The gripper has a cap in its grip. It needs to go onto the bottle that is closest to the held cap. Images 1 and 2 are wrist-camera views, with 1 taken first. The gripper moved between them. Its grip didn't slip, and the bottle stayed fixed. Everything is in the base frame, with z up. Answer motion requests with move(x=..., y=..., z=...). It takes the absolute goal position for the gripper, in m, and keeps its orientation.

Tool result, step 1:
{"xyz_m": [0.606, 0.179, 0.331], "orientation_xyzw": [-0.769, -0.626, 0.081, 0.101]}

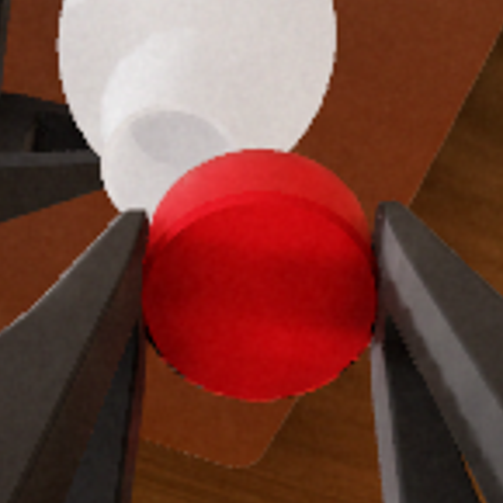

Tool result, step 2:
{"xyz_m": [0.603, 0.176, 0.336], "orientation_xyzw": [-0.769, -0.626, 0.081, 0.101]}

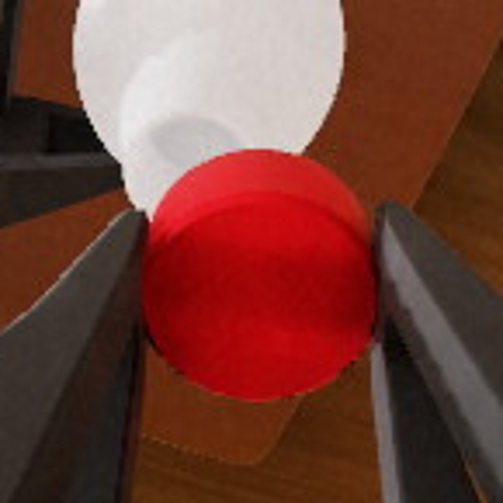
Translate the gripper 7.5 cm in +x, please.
move(x=0.678, y=0.176, z=0.336)
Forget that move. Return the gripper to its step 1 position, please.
move(x=0.606, y=0.179, z=0.331)
